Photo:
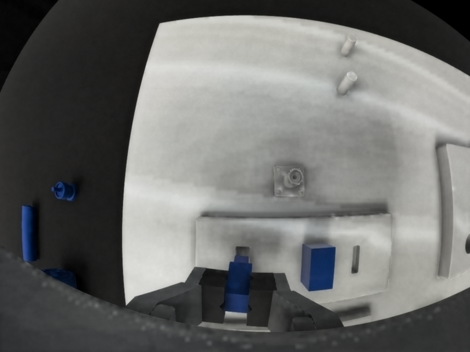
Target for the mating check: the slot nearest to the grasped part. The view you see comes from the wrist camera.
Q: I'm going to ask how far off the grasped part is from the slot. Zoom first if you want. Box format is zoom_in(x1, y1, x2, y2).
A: zoom_in(200, 220, 300, 320)
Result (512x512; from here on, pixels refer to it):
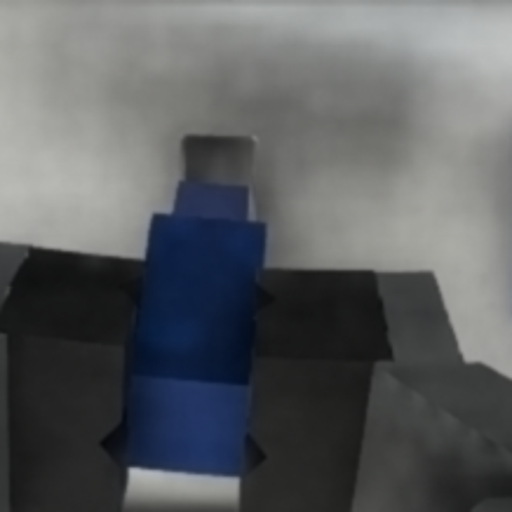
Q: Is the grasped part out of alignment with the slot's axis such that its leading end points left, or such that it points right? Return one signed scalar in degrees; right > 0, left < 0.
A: +2
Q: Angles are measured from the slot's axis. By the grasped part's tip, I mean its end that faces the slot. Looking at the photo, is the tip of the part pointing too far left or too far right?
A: It's pointing too far right.
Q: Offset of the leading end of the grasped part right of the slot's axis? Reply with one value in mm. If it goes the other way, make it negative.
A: -0.8
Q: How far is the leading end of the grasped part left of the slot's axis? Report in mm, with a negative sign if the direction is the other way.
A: +0.8
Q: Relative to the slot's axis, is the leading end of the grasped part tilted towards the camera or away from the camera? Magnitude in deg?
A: Towards, 15°
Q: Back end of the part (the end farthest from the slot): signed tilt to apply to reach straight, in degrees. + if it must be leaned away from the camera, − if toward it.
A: -15°
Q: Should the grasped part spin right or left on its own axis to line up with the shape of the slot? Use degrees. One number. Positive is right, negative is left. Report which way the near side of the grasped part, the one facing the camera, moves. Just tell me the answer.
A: -4
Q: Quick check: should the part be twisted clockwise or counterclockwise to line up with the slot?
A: counterclockwise
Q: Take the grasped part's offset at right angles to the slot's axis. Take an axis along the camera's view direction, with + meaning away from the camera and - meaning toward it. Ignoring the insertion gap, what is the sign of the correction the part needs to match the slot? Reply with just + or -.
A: -
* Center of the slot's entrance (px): [217, 228]
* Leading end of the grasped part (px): [207, 266]
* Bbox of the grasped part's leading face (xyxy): [166, 180, 250, 344]
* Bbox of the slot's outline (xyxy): [178, 135, 256, 318]
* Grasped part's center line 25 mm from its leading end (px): [187, 427]
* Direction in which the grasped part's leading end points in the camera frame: [0.08, -0.09, 0.99]
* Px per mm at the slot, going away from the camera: 9.3
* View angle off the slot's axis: 14°
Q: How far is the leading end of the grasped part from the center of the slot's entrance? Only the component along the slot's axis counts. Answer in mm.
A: Unclear when looking along the axis: probably 0 to 10 mm. A side view would help.
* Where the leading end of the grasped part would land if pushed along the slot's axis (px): [208, 251]
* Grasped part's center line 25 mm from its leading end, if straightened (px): [200, 357]
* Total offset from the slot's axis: 2.6 mm
